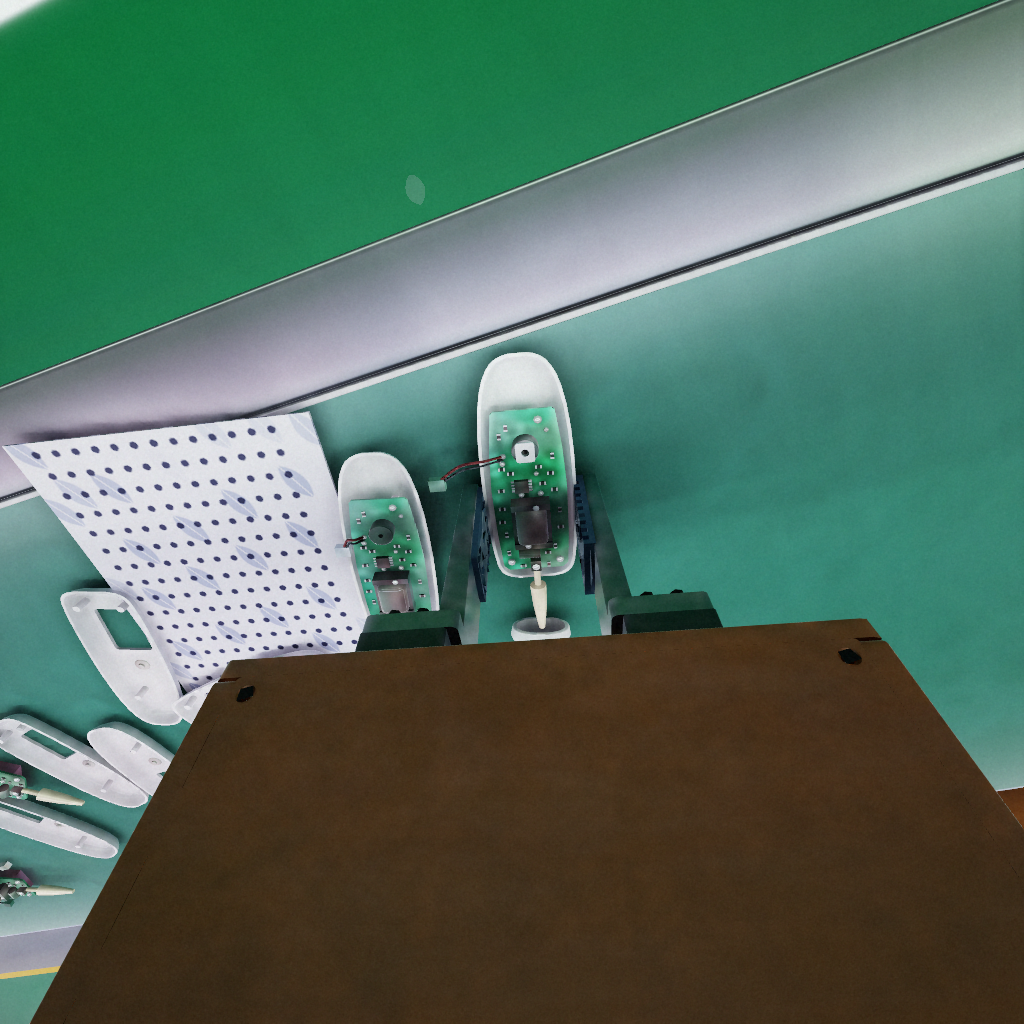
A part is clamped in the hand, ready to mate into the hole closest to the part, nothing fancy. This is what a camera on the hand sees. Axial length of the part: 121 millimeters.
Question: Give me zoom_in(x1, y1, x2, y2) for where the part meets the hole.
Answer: zoom_in(510, 560, 610, 660)
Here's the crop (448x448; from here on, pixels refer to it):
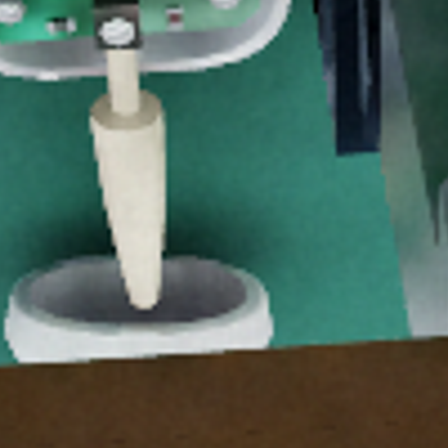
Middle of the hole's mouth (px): [138, 292]
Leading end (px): [144, 298]
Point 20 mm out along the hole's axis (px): [140, 139]
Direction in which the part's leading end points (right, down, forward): [0.10, 0.85, 0.52]
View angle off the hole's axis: 46 deg
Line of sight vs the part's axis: 46 deg
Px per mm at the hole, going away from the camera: 7.0
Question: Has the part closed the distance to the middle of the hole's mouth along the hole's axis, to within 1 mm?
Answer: Yes
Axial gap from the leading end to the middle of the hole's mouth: 0.7 mm
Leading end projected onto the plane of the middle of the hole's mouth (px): [144, 303]
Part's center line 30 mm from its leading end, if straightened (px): [147, 62]
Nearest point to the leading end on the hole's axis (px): [138, 286]
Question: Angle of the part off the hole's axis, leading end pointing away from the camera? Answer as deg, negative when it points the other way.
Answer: 1
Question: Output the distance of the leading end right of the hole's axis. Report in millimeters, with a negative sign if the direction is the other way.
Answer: 0.6
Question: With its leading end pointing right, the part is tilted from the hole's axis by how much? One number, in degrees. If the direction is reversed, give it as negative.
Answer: 5
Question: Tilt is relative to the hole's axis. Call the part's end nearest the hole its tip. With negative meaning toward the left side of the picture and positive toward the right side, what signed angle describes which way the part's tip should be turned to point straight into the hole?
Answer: -5°
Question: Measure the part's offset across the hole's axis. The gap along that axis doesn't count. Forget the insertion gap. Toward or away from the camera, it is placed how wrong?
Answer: Too much toward the camera
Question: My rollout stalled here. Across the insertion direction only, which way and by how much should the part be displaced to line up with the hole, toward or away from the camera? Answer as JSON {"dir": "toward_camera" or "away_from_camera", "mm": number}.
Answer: {"dir": "away_from_camera", "mm": 1.6}
